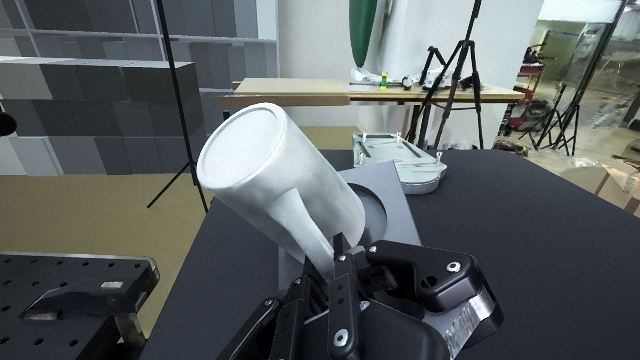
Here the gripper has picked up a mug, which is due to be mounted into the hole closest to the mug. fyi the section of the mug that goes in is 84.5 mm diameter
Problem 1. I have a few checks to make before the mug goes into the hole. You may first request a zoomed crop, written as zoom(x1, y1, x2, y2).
zoom(170, 40, 460, 330)
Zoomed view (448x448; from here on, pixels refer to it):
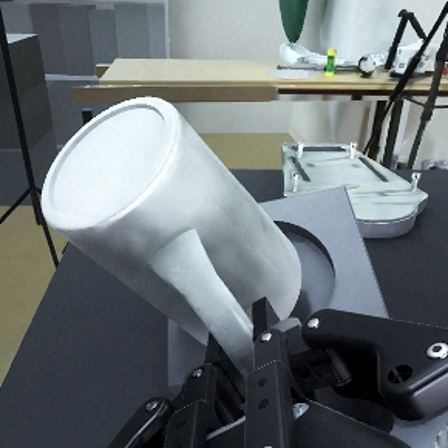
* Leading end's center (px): x=237, y=283
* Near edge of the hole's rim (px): x=291, y=338
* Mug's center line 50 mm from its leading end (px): x=198, y=245
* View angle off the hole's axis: 28°
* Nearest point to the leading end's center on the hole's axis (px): x=263, y=268
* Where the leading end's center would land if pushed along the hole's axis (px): x=241, y=290
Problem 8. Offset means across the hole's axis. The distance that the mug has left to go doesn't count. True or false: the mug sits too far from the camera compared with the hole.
False
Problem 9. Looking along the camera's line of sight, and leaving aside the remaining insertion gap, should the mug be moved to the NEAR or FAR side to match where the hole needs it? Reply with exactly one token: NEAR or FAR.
FAR
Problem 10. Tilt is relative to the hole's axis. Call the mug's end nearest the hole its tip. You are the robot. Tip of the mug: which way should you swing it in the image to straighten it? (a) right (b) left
b
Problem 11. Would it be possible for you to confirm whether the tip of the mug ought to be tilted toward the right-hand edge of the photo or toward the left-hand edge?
It ought to be tilted toward the left-hand edge.
